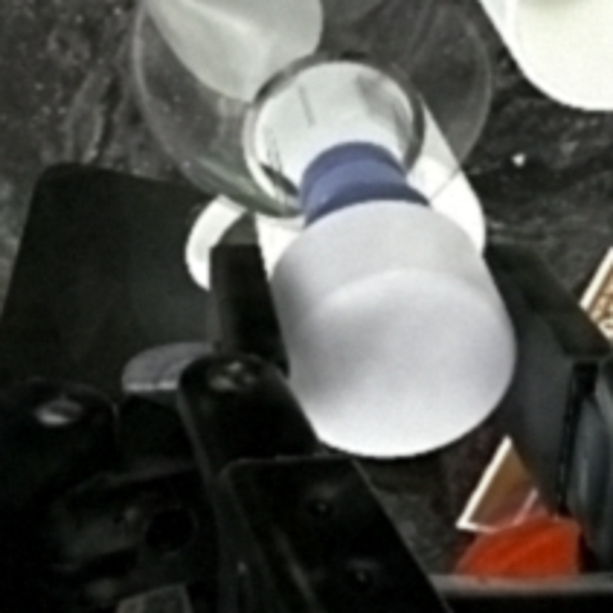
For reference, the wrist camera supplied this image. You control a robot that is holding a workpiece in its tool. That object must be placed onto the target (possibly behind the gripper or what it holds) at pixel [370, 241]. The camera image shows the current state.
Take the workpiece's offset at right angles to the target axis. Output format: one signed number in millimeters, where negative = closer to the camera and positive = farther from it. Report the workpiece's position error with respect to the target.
3
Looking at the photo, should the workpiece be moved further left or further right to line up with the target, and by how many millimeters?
Further right, 2 mm
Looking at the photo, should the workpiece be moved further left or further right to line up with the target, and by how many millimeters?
Further right, 2 mm
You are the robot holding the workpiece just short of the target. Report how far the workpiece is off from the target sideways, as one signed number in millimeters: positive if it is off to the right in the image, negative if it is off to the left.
-2 mm
